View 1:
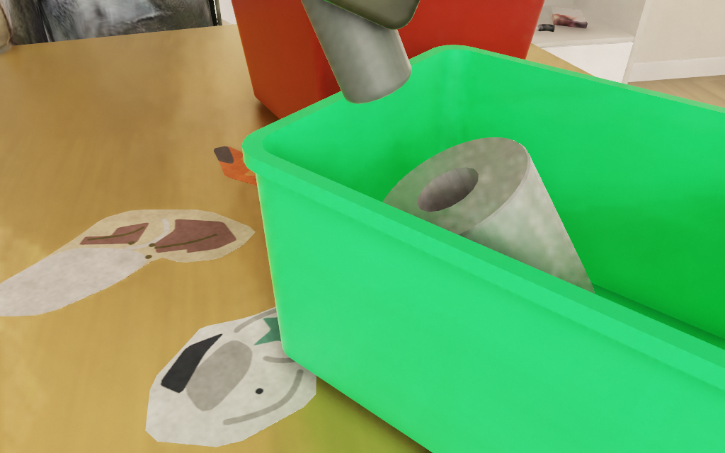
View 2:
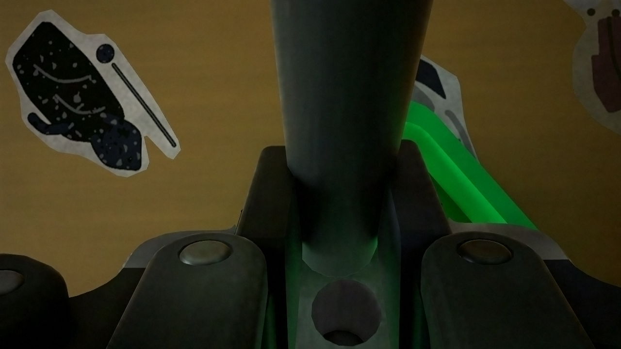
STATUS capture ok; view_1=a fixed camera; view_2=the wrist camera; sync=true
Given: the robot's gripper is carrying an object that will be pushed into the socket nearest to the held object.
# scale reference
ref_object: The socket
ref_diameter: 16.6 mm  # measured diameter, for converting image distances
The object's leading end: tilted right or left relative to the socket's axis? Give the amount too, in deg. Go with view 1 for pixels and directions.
left, 8 deg
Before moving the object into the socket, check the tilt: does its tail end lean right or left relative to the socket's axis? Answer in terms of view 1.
right
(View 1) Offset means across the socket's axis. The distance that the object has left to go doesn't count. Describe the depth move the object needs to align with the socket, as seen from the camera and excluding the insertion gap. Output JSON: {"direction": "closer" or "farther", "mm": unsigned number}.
{"direction": "farther", "mm": 3.7}
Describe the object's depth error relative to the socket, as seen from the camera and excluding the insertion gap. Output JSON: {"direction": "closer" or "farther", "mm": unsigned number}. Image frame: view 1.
{"direction": "closer", "mm": 3.7}
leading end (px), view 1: [380, 89]
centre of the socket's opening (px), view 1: [447, 189]
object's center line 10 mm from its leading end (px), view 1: [362, 46]
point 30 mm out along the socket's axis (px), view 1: [388, 88]
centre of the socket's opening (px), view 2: [346, 311]
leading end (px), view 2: [336, 241]
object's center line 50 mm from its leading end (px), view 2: [343, 106]
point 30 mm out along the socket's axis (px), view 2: [353, 254]
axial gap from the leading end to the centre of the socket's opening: 32.0 mm
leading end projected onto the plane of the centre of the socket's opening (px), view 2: [331, 304]
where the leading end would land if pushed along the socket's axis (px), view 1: [445, 198]
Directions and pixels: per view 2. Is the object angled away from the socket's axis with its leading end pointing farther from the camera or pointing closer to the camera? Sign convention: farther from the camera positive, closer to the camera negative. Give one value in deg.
+8
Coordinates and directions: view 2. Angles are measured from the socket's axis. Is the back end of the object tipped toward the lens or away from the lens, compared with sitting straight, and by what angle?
Toward the lens, 8°
